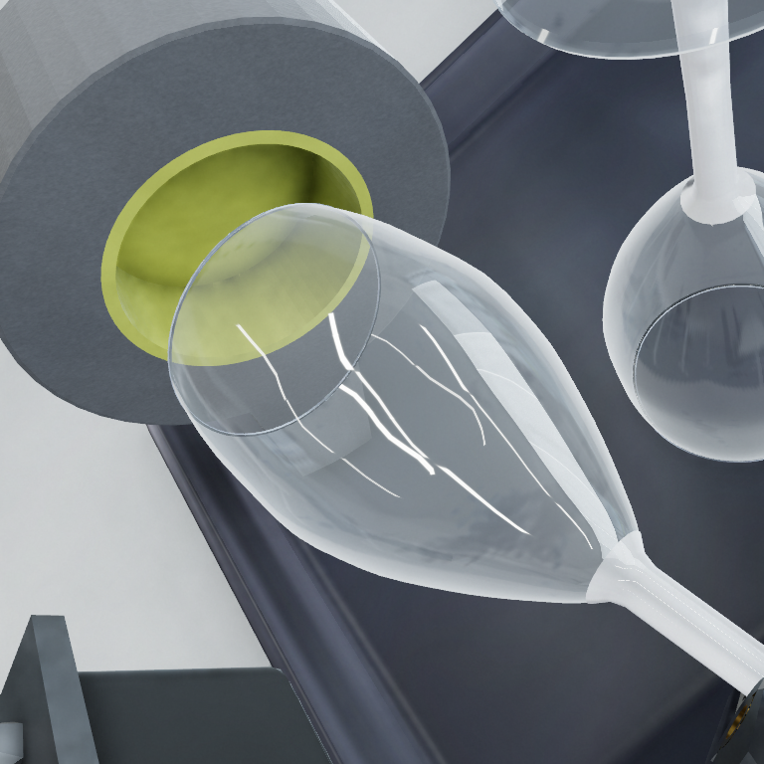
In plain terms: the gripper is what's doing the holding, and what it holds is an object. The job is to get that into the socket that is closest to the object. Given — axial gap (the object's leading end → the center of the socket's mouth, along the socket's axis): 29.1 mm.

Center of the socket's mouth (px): (247, 261)
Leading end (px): (283, 325)
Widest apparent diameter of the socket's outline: 261 px
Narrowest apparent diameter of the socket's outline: 196 px
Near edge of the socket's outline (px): (189, 165)
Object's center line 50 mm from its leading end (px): (404, 414)
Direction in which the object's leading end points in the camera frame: [-0.66, -0.47, 0.59]
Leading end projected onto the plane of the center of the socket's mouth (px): (245, 263)
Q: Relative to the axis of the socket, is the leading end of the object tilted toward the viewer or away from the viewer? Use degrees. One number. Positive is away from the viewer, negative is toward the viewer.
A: 5
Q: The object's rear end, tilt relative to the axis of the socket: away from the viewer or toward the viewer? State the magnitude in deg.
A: Toward, 5°
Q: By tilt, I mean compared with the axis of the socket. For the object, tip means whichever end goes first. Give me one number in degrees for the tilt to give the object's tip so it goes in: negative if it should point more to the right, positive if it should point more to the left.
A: -16°
